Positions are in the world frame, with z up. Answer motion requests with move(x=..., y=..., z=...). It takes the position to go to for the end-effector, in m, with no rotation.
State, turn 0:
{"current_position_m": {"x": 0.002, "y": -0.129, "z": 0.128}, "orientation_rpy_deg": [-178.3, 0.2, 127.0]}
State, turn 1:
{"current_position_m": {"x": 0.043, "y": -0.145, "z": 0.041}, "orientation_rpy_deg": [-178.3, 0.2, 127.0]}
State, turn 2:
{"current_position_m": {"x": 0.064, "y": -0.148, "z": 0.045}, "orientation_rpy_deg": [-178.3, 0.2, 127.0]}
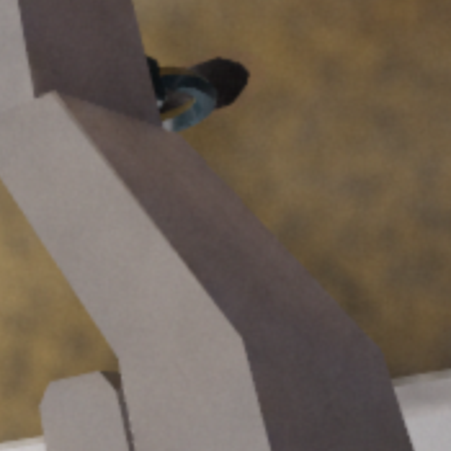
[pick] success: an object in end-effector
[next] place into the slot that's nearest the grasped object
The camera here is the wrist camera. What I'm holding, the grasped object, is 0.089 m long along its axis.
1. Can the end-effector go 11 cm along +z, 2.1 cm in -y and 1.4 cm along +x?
move(x=0.078, y=-0.169, z=0.155)
